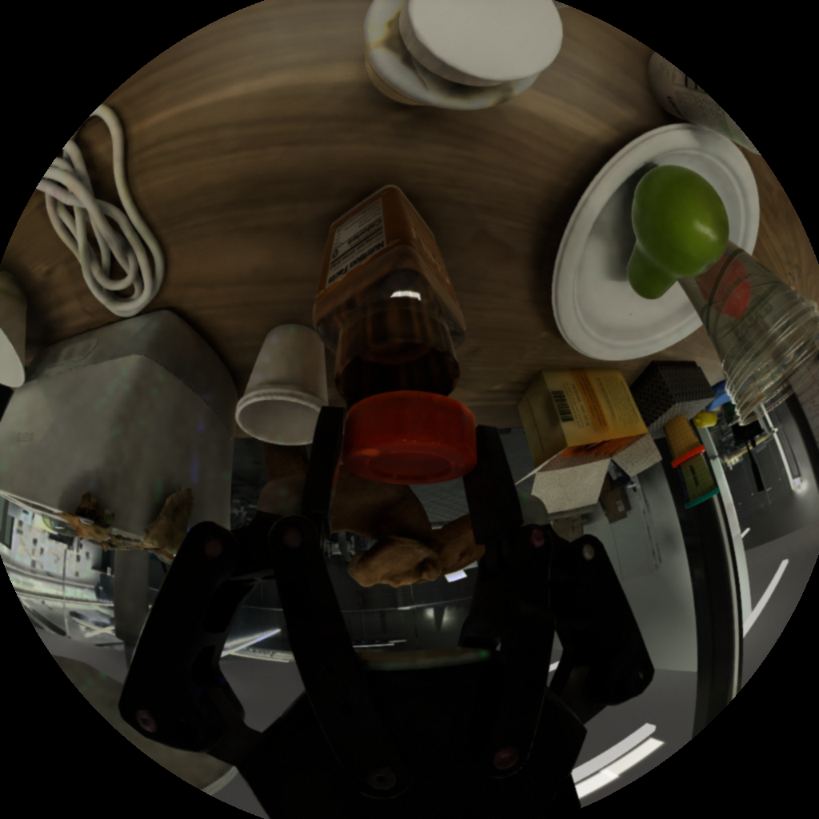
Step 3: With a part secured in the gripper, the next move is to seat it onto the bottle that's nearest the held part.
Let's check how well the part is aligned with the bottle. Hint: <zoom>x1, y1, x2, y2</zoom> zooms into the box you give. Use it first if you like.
<zoom>280, 280, 520, 520</zoom>
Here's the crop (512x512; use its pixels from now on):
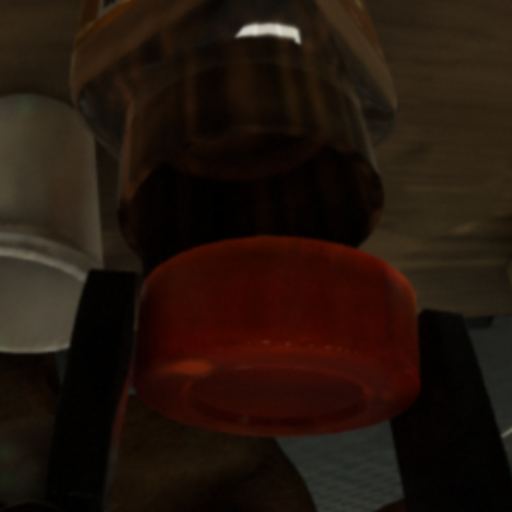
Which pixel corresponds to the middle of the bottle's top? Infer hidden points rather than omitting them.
(252, 219)
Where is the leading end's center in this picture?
(278, 310)
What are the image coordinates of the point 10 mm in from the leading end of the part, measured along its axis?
(277, 369)
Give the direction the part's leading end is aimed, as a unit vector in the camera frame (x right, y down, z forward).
[0.02, -0.87, 0.49]
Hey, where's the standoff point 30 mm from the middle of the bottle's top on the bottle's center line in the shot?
(275, 428)
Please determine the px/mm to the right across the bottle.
7.2
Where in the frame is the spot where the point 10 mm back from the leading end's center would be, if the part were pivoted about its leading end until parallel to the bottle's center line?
(285, 368)
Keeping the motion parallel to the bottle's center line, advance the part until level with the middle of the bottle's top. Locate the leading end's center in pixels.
(274, 285)
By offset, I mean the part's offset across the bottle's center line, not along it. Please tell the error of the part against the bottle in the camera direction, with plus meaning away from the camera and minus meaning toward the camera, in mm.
+19 mm
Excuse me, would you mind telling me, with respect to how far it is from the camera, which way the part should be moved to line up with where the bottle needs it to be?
Nearer the camera
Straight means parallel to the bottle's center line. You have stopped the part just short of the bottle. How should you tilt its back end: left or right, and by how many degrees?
Right, 7°
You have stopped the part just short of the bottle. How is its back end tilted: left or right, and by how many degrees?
Left, 7°
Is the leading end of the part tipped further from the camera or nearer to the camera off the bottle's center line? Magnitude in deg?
1° nearer
